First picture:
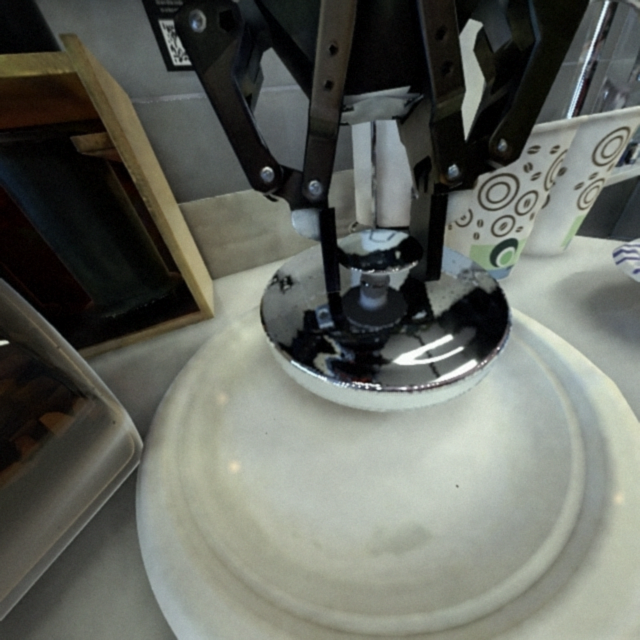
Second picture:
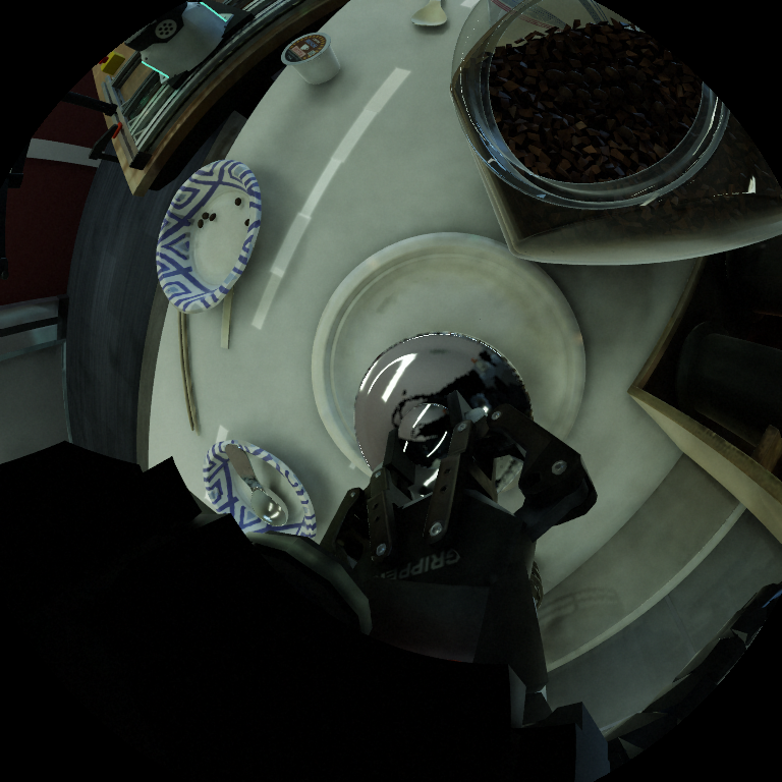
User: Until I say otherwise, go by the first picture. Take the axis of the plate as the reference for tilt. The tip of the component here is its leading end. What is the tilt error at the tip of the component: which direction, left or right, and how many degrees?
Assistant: Left, 4°
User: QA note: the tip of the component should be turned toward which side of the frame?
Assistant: Right
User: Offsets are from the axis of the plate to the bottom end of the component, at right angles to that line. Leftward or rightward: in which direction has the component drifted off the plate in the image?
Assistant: Rightward
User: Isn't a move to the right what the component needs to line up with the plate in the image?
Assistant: No
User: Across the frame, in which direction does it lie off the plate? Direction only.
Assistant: right
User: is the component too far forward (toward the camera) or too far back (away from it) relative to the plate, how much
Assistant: too far back, 20.8 mm
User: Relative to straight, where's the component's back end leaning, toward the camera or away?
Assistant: It's leaning toward the camera.
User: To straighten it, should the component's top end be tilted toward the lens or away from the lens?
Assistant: Away from the lens, 10 degrees.
